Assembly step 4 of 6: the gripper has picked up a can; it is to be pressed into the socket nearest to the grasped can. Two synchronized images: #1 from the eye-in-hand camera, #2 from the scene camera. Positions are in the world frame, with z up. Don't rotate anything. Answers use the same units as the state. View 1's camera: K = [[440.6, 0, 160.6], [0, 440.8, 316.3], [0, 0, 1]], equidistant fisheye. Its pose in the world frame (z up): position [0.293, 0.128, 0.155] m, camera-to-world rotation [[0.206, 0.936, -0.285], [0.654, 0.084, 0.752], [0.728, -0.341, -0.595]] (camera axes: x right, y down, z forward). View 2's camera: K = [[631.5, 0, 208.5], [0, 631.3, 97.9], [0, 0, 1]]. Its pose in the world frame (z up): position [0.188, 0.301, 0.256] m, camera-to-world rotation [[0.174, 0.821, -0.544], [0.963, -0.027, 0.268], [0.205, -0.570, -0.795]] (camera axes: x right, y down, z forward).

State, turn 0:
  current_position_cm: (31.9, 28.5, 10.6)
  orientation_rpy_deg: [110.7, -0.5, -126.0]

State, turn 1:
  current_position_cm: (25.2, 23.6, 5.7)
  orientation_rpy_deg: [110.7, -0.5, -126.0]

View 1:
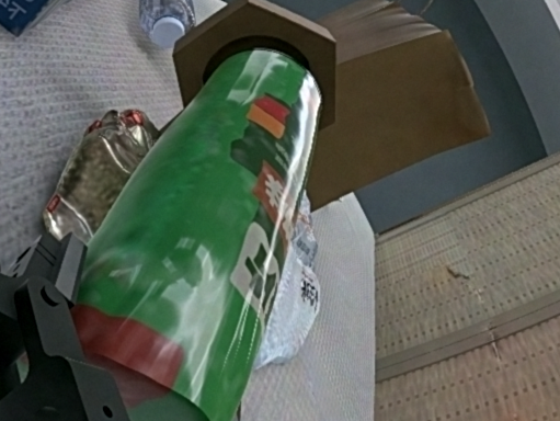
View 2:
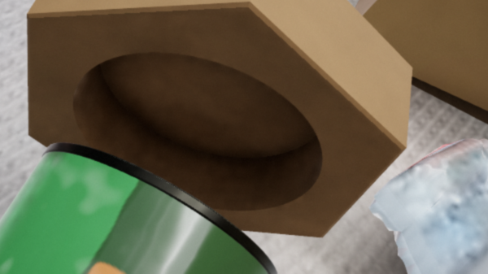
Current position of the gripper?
(25.2, 23.6, 5.7)

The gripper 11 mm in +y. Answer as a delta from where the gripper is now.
(0.0, 1.1, 0.0)

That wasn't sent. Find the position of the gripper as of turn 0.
(31.9, 28.5, 10.6)

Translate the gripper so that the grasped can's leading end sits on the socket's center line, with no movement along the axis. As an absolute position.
(25.3, 23.8, 5.5)
